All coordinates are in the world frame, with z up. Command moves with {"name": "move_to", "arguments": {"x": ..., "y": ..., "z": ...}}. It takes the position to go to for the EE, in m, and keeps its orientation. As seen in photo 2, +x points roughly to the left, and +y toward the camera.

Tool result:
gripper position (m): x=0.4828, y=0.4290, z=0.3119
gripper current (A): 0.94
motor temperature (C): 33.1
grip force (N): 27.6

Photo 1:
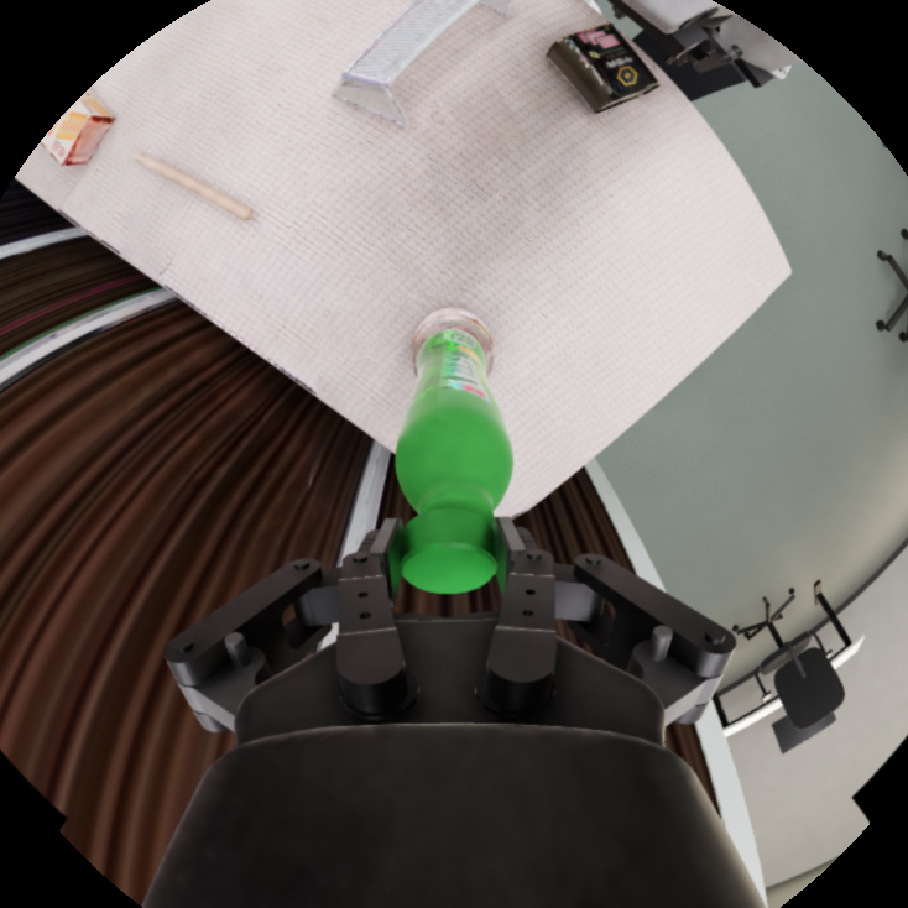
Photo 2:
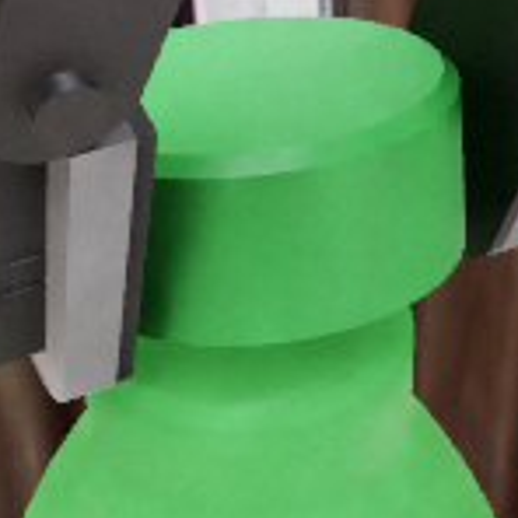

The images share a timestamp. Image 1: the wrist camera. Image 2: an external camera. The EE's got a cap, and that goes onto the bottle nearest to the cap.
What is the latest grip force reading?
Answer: 27.6 N
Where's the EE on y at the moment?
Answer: 0.4290
